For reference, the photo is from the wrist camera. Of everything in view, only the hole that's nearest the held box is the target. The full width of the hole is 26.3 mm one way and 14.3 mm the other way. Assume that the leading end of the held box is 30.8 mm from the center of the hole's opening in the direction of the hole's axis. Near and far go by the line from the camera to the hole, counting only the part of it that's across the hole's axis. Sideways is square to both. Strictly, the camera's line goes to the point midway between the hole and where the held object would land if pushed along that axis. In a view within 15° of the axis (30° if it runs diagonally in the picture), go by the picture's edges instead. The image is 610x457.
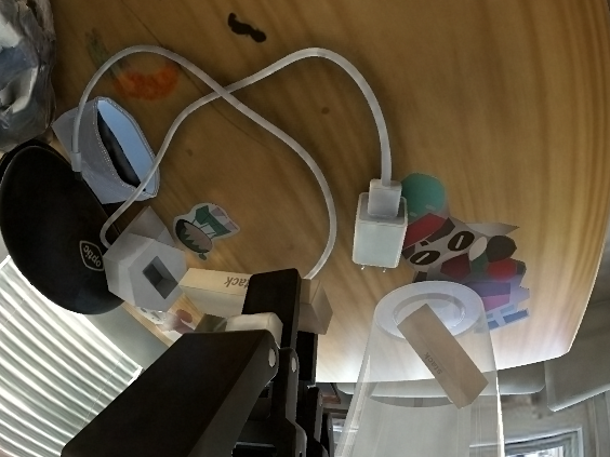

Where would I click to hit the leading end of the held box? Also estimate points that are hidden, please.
(194, 290)

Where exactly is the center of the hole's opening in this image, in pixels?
(160, 278)

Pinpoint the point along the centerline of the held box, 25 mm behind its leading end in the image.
(229, 296)

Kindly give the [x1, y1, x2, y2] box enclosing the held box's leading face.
[177, 267, 210, 312]

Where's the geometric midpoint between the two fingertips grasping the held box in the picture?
(286, 296)

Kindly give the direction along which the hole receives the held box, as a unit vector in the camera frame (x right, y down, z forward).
[-0.80, -0.06, 0.59]

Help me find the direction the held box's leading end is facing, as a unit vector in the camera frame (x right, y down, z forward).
[-0.86, 0.04, 0.52]

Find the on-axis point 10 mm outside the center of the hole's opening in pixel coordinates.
(170, 281)

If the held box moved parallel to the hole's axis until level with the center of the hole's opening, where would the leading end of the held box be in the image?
(163, 278)

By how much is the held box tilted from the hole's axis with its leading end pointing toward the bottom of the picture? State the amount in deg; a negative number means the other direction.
7

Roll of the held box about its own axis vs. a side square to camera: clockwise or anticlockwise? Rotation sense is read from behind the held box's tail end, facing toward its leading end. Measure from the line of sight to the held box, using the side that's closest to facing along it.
Clockwise

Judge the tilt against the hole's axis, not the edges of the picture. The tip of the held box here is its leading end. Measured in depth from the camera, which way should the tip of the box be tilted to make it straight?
Away from the camera

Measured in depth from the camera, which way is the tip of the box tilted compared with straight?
Toward the camera

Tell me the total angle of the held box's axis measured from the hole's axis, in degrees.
8°
